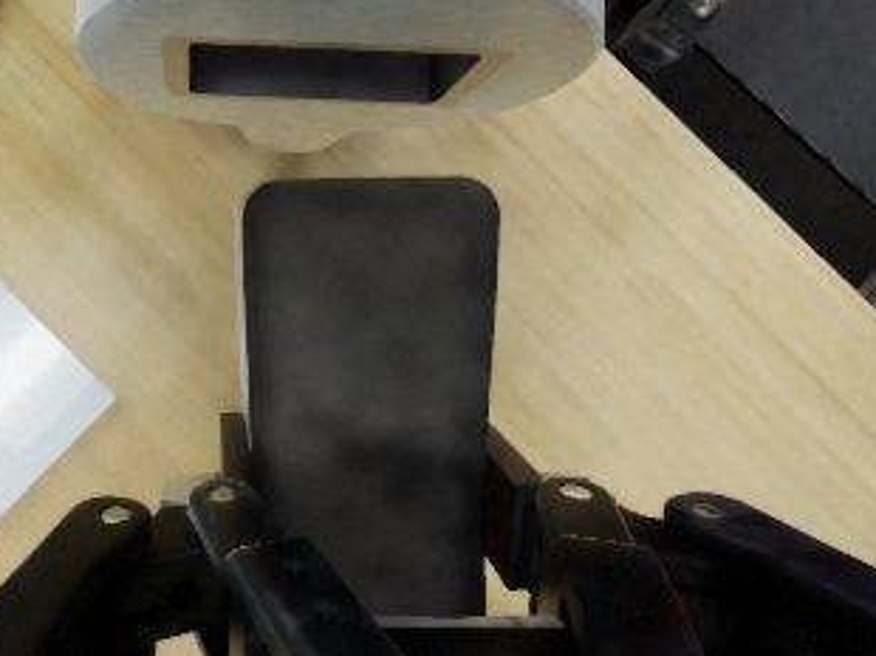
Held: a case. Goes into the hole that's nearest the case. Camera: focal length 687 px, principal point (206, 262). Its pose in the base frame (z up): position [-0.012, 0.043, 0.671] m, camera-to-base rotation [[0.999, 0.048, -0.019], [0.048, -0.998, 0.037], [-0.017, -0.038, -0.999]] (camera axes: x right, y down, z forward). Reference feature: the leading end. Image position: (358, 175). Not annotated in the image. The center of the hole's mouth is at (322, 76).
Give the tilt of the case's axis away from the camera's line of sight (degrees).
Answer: 88
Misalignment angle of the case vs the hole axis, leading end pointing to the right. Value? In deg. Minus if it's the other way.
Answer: -2
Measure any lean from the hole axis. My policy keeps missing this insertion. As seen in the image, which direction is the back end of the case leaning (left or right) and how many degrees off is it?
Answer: Right, 2 degrees
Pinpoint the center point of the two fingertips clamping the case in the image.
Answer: (346, 445)
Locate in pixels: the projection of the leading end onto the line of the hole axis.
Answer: (318, 171)
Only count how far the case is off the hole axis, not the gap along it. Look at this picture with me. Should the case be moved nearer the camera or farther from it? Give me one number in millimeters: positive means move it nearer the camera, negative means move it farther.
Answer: +4 mm
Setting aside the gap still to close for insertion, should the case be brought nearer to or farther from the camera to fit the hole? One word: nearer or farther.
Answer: nearer
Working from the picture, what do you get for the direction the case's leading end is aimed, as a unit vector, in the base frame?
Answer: [-0.06, 0.99, 0.12]
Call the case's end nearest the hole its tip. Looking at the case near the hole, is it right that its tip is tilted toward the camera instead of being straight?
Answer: Yes
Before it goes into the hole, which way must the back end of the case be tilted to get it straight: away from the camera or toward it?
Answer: The back end must be tilted 8° toward the camera.
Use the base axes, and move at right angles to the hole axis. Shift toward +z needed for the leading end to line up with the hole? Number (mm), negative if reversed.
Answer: 3
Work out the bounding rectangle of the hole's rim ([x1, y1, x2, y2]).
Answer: [182, 42, 490, 104]
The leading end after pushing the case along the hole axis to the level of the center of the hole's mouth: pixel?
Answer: (361, 82)
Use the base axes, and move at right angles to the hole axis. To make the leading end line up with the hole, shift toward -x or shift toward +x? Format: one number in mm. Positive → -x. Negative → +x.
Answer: 9
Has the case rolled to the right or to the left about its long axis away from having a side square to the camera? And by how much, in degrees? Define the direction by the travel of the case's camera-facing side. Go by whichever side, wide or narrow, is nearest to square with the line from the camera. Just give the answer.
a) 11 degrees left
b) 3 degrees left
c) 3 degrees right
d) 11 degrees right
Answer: d
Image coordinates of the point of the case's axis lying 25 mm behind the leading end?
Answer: (357, 290)
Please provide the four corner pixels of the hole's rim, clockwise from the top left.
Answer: (182, 42), (490, 55), (433, 104), (190, 93)
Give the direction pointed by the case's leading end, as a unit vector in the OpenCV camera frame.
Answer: [-0.01, -1.00, -0.09]
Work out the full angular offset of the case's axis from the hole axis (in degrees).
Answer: 8
